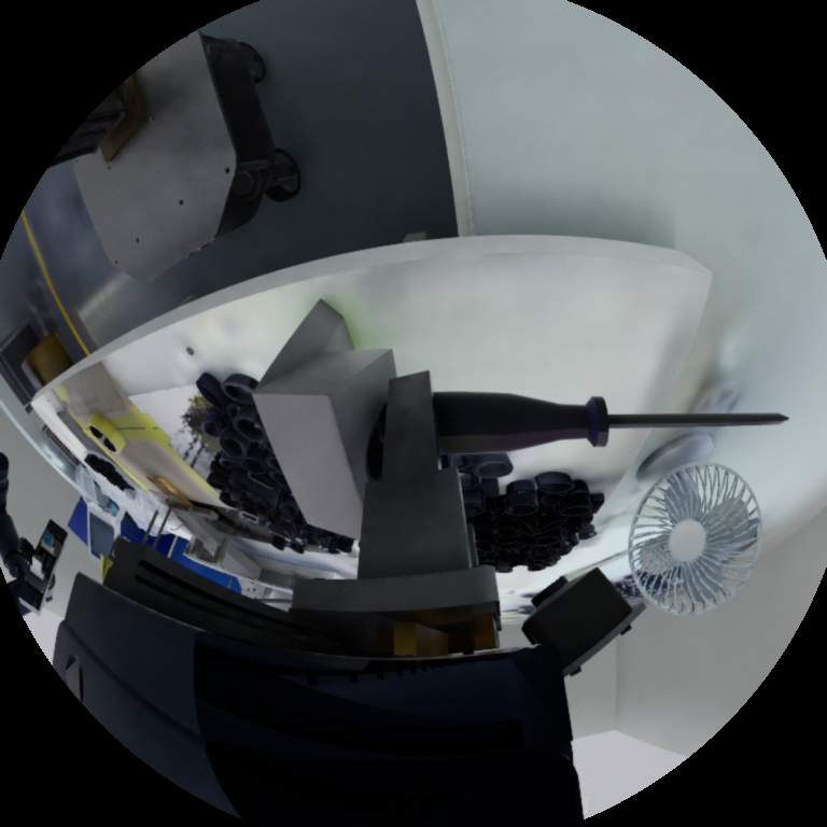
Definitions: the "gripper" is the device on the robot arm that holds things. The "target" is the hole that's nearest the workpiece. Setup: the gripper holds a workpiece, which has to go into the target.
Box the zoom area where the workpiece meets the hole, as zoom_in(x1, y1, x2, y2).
zoom_in(330, 250, 670, 590)
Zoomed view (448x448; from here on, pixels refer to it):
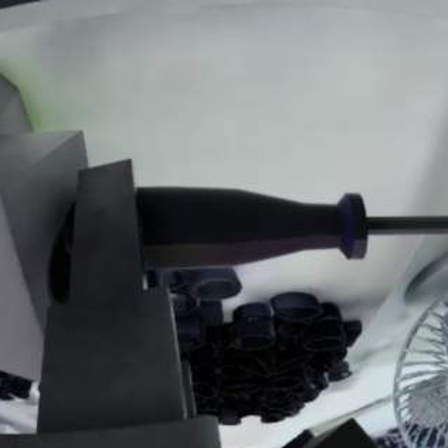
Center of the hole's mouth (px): (73,264)
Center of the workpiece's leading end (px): (78,228)
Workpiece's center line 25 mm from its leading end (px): (148,228)
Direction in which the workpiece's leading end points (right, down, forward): [-0.92, 0.01, 0.40]
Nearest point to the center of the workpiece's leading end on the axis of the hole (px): (76,265)
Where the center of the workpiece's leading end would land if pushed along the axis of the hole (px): (74,228)
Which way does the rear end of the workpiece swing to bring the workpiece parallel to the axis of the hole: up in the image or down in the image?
Down
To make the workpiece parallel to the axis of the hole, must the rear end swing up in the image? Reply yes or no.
No
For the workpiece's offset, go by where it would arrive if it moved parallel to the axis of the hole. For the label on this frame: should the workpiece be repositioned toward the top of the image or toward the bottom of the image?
Bottom
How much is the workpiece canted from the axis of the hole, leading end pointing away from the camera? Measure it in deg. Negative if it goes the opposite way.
2
